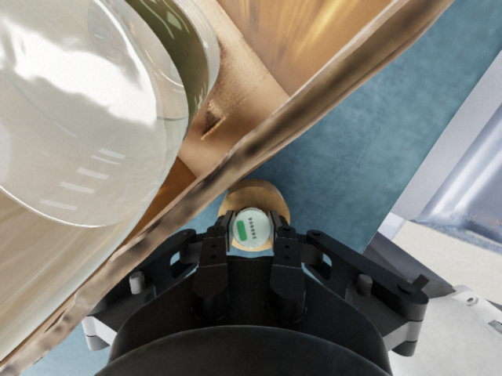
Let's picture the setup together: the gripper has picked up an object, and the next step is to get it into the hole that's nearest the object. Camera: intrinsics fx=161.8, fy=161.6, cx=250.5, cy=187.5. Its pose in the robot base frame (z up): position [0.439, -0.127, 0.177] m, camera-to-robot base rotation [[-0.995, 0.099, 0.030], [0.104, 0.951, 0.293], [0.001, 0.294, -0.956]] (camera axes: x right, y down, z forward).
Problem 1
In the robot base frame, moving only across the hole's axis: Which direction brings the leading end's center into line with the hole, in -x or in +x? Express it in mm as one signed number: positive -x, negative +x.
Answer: 2.2

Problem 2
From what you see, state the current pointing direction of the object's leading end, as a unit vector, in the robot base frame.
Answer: [0.02, 0.36, -0.93]

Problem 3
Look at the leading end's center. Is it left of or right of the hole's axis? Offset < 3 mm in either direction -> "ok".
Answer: ok

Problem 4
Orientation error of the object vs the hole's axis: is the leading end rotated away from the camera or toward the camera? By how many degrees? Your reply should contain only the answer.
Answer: away, 21.0 degrees

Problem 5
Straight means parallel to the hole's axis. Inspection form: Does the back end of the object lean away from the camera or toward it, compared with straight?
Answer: The back end leans 21.0° toward the camera.

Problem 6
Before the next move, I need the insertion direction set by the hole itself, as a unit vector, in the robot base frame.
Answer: [0.00, 0.00, -1.00]

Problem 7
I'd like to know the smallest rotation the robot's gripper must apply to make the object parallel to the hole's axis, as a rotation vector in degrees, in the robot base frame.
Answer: [-21, 1, 0]
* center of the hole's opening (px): (253, 221)
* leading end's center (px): (251, 224)
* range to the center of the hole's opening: 16.5 cm
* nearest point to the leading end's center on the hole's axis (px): (253, 225)
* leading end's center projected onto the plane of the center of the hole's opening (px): (251, 221)
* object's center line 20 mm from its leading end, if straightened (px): (251, 237)
